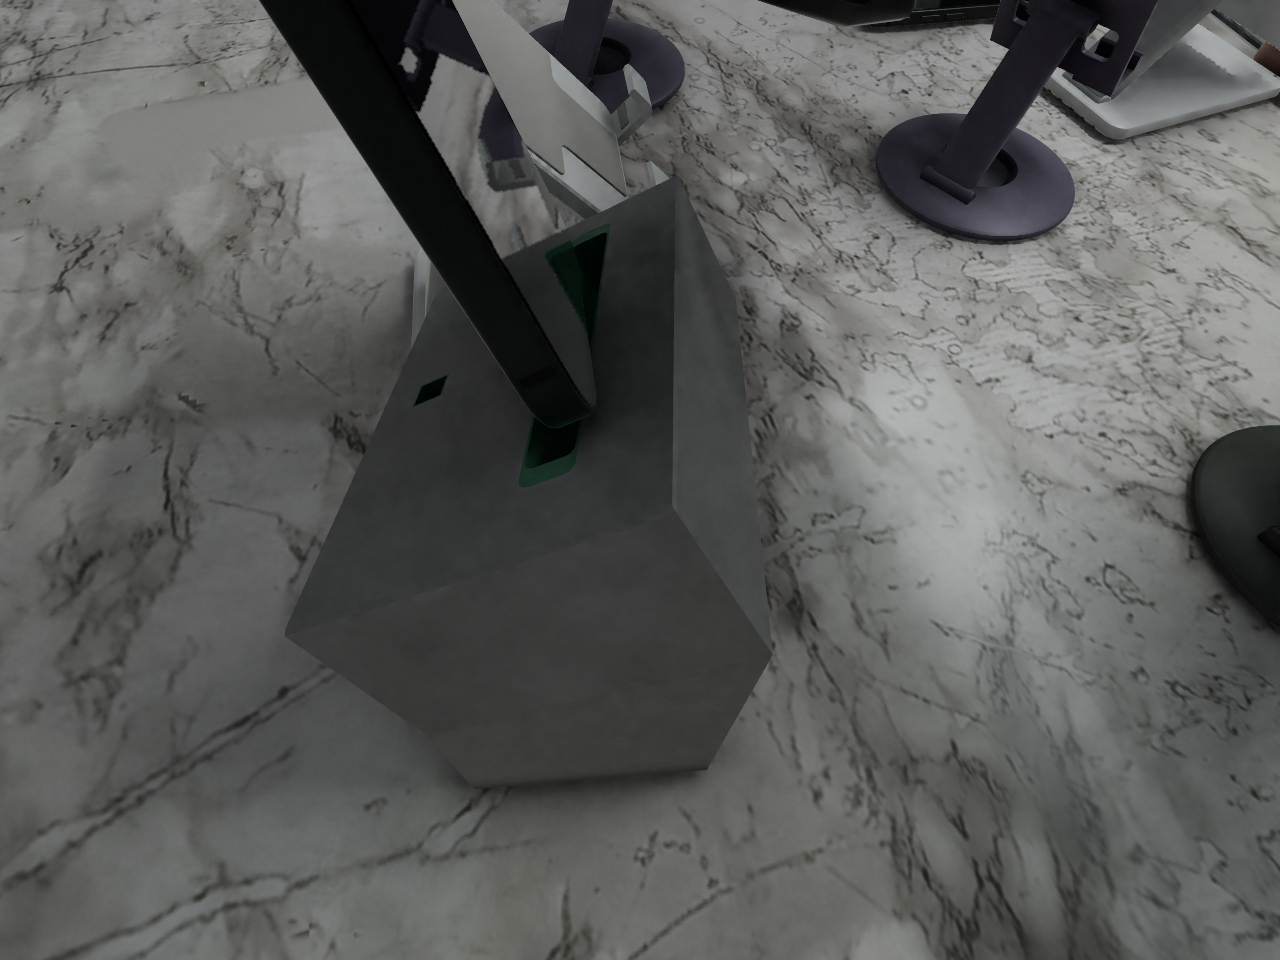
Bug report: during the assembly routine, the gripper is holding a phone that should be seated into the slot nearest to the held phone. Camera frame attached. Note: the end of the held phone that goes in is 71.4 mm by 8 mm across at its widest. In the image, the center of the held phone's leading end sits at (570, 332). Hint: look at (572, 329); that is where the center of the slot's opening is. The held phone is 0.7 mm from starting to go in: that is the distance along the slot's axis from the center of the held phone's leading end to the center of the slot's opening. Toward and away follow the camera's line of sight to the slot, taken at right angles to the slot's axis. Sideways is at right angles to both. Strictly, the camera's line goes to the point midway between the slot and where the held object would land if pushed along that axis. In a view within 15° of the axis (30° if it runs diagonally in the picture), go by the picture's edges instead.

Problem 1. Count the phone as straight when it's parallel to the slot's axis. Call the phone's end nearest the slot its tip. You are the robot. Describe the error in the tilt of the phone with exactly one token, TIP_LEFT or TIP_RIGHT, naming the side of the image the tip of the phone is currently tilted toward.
TIP_LEFT
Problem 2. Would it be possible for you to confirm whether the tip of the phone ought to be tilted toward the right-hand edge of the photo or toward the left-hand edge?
It ought to be tilted toward the right-hand edge.
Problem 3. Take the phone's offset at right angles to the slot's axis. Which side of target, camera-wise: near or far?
Near.
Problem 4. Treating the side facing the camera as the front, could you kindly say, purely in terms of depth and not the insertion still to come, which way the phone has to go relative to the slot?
Toward the back
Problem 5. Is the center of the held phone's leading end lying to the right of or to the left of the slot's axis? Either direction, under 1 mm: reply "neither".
neither
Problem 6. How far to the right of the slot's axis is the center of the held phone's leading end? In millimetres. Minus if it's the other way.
-1
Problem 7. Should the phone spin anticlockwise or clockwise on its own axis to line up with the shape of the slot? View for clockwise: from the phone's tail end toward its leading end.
Clockwise
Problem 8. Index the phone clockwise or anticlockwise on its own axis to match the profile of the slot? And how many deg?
Clockwise, 10°
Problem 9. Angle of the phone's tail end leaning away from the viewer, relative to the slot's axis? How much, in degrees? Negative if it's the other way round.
-1
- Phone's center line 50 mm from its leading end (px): (411, 52)
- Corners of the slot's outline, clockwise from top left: (571, 247), (607, 230), (574, 453), (522, 471)
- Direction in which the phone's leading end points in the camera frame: [0.39, 0.67, 0.63]
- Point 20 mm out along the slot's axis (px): (513, 239)
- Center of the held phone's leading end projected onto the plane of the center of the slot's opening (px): (571, 335)
